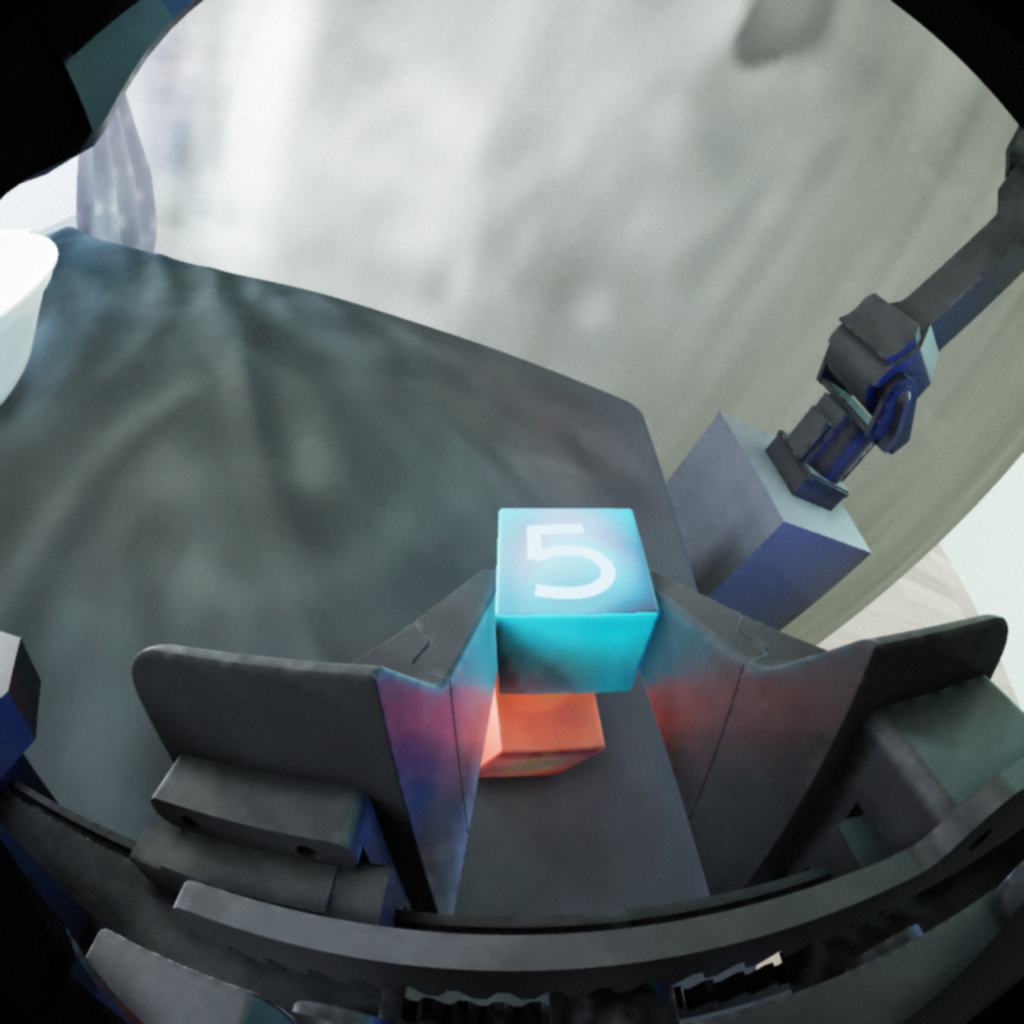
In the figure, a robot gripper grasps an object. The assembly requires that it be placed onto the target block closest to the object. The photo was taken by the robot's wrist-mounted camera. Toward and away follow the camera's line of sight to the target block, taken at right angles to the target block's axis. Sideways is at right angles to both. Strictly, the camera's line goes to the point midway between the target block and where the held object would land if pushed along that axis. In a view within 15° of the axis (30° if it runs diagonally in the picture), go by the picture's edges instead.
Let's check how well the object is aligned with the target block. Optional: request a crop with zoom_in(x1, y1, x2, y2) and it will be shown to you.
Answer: zoom_in(430, 510, 710, 790)
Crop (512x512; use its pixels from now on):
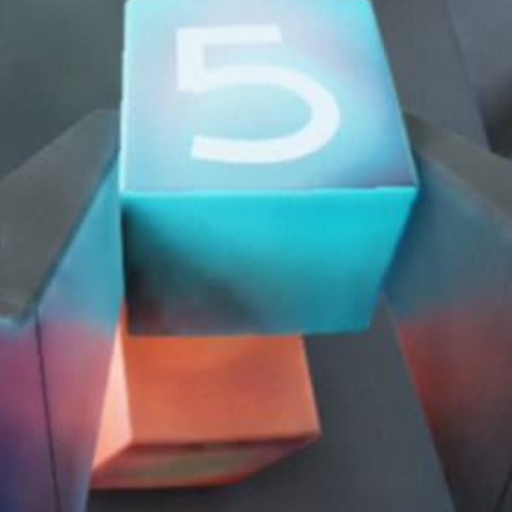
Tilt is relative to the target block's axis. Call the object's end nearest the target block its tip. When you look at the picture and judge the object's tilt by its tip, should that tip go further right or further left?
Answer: The tip should go further left.
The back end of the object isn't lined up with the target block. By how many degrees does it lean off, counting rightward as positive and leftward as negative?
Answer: -18.8°
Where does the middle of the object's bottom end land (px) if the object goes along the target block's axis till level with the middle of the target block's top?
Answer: [192, 290]
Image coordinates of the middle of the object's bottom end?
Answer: [241, 239]
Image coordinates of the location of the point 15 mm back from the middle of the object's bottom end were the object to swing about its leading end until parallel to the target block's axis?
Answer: [295, 181]
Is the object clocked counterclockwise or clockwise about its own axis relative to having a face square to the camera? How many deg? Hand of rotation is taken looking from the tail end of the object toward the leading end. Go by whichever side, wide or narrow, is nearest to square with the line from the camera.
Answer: 9.8 degrees counterclockwise
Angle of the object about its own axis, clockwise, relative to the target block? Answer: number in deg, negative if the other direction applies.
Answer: 7.9
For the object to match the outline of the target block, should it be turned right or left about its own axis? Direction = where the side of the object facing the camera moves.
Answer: Right
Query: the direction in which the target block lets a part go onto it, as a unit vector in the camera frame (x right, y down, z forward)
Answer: [-0.36, 0.66, 0.66]
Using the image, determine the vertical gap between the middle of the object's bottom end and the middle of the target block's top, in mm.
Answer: 16.3
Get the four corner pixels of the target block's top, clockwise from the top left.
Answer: [107, 244], [287, 256], [325, 436], [128, 444]
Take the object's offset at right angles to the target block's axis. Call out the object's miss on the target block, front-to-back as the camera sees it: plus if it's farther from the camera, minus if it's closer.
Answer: +3.5 mm
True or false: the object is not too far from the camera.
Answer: False
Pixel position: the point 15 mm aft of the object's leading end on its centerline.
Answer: [250, 169]
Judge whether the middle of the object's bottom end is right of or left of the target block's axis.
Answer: Left
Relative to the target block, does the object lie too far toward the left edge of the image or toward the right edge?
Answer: It lies too far toward the left edge.
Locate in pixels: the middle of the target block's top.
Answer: [216, 343]
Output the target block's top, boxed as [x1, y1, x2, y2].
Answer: [107, 244, 325, 444]
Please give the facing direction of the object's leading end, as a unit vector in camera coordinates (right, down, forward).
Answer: [0.00, 0.76, 0.65]
